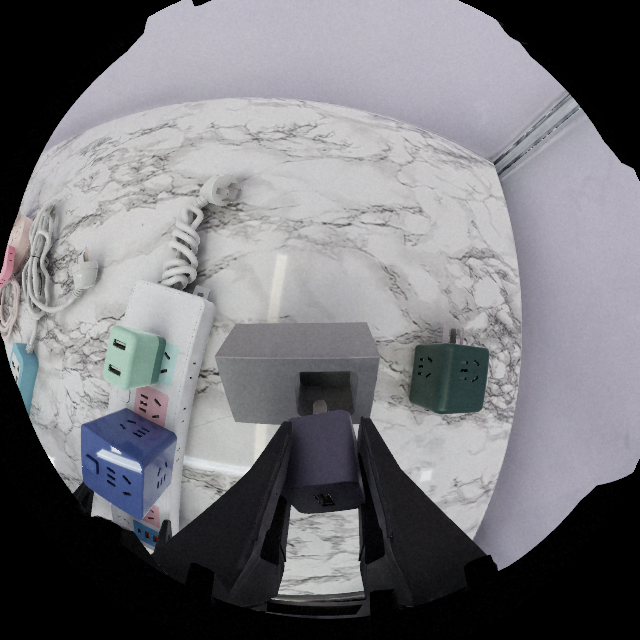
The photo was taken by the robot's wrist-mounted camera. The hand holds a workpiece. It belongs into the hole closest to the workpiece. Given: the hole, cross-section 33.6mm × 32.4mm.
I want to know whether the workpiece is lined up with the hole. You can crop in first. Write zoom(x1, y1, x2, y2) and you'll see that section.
zoom(210, 350, 410, 550)
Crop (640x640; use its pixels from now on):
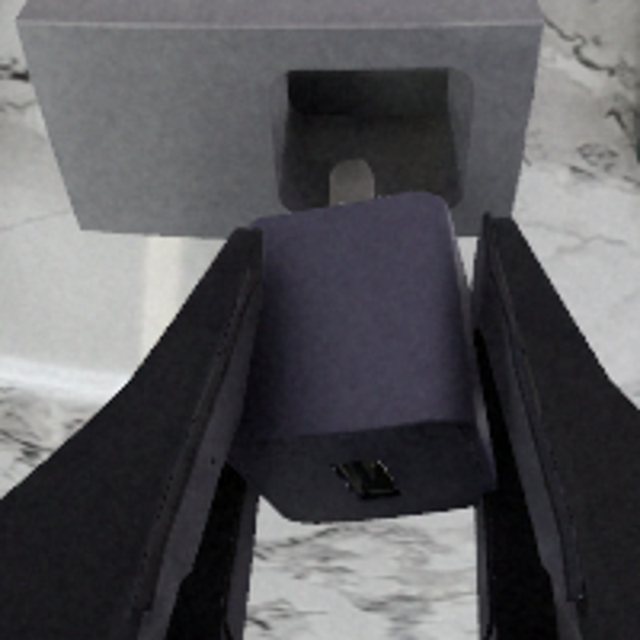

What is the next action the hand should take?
Roll the workpiece 14° clockwise, as seen from its tail end. Shift the workpiece 1.8 mm right. Then push it straight in.

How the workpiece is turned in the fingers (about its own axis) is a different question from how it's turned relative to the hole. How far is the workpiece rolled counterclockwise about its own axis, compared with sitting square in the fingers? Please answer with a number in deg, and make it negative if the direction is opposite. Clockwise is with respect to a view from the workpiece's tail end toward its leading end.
14

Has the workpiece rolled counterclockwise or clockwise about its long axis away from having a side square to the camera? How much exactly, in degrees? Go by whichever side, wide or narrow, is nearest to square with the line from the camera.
Counterclockwise, 13°

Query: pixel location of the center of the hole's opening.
(371, 148)

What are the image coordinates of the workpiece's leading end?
(361, 190)

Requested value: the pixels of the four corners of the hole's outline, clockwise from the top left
(265, 69), (477, 66), (461, 212), (280, 215)

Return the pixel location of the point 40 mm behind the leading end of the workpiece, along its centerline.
(366, 416)

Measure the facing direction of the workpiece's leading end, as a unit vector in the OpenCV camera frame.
[-0.01, -0.42, 0.91]

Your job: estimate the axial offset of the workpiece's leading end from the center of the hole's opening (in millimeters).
8.9 mm

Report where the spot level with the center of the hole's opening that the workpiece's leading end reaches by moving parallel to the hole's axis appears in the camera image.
(360, 151)

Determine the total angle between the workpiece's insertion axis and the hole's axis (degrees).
1°
